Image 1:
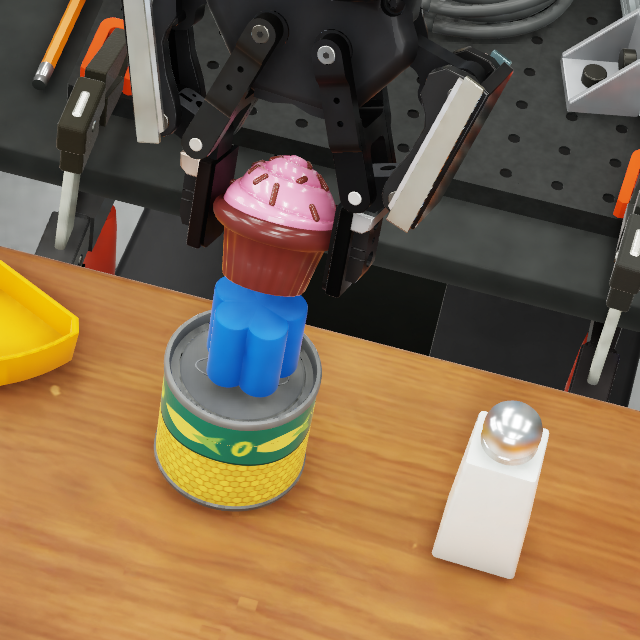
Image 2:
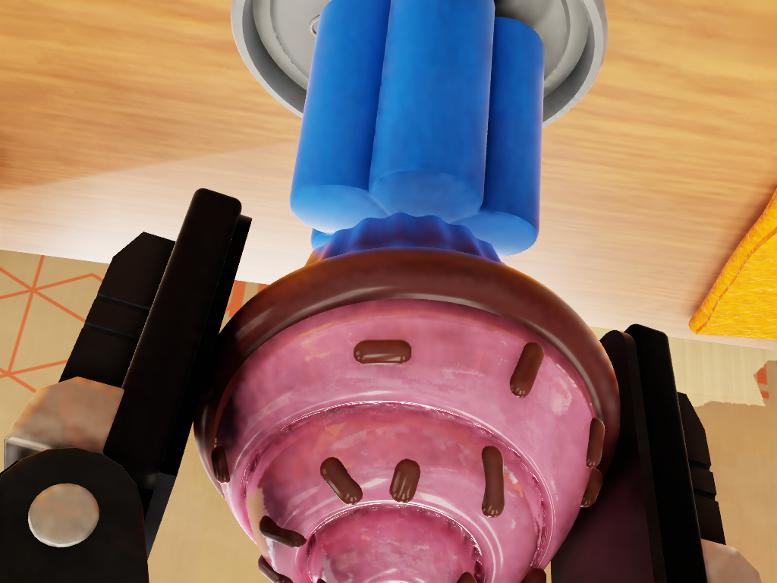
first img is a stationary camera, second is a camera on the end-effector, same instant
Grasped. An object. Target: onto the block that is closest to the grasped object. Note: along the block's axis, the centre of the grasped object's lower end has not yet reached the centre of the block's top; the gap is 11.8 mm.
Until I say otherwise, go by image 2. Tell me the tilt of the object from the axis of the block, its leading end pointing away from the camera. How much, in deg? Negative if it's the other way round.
+32
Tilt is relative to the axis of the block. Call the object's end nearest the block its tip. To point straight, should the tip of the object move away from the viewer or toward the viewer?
toward
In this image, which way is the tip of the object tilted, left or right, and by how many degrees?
Left, 4 degrees
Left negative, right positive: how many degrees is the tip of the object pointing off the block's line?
-4°
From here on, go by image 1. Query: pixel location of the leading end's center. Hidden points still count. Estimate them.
[262, 282]
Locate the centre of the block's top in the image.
[258, 302]
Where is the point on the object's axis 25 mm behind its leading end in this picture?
[278, 221]
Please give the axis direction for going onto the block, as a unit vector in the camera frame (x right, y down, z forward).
[-0.13, 0.66, 0.74]
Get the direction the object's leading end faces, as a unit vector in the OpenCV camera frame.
[-0.25, 0.93, 0.26]
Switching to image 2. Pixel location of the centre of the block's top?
[409, 235]
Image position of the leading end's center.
[404, 306]
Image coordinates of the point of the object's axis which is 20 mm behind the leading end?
[405, 398]
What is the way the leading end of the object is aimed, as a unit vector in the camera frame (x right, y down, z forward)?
[0.01, -0.58, 0.82]
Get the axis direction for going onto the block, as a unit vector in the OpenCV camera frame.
[0.10, -0.92, 0.38]
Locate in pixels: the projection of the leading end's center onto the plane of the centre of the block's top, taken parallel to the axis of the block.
[411, 235]
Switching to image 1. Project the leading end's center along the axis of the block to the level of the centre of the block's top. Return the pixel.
[259, 302]
